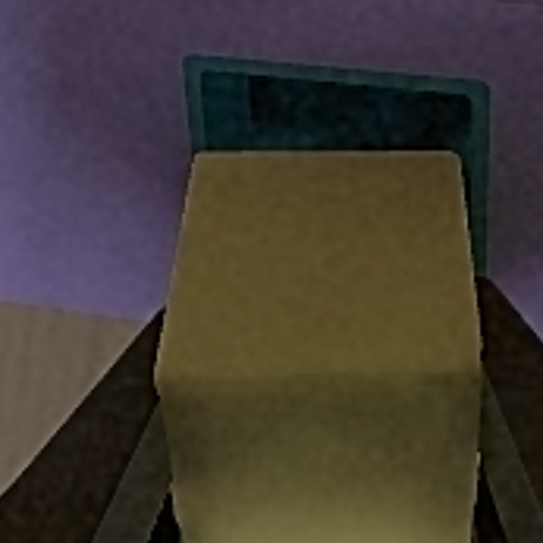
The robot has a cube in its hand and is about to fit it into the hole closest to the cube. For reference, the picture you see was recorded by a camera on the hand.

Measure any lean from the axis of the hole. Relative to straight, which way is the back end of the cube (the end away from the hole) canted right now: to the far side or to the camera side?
Far side
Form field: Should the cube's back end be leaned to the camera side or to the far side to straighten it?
The back end should be leaned 2.7° to the camera side.
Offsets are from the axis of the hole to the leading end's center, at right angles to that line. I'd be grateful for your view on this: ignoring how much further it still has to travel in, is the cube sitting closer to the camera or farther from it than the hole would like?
farther
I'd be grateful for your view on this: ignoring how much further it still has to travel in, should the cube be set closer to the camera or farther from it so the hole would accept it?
closer
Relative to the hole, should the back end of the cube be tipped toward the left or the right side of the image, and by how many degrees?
Toward the left side, 12.9 degrees
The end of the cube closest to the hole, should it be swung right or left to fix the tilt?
It should be swung right.
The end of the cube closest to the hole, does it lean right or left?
It leans left.
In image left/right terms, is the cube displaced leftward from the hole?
No
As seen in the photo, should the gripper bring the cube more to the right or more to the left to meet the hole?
It should bring it more to the left.
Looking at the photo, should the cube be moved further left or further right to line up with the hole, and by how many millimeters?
Further left, 0.9 mm
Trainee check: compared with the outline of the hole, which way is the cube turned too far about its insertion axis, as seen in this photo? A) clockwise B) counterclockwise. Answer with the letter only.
A
